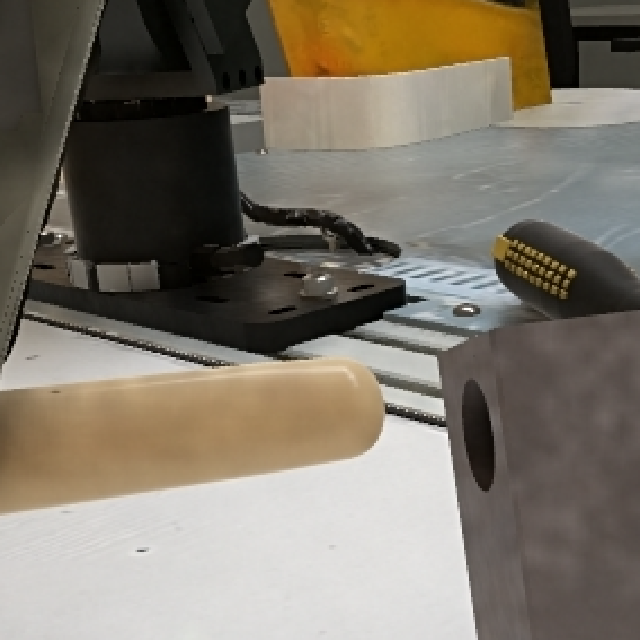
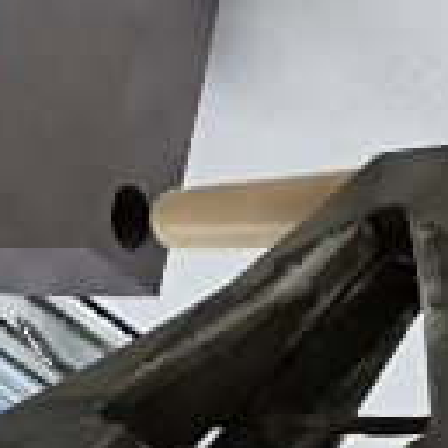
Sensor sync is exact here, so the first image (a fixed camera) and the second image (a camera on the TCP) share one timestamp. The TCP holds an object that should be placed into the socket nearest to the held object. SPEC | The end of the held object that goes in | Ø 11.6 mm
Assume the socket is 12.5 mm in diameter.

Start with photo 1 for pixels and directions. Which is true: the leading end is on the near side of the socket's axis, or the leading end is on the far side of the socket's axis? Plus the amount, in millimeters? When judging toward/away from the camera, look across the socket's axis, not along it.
Near side, 7 mm
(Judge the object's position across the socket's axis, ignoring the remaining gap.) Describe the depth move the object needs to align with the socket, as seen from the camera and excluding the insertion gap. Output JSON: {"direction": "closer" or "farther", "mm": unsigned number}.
{"direction": "farther", "mm": 7}
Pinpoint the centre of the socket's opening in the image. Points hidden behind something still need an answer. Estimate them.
(477, 435)
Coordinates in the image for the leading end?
(381, 403)
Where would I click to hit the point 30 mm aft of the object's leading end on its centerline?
(77, 443)
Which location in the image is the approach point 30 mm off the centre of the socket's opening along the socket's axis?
(202, 474)
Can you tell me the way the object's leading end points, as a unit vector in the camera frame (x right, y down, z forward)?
[0.96, -0.15, 0.24]
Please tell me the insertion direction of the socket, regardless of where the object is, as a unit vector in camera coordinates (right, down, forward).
[0.96, -0.15, 0.23]
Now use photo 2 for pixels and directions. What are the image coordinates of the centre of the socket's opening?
(131, 217)
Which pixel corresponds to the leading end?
(158, 220)
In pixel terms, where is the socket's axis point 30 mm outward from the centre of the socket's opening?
(280, 208)
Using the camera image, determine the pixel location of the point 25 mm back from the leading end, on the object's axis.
(293, 211)
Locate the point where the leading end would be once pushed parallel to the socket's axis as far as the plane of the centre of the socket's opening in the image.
(102, 222)
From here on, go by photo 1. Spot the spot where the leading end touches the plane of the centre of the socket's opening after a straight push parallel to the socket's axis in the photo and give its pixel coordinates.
(490, 388)
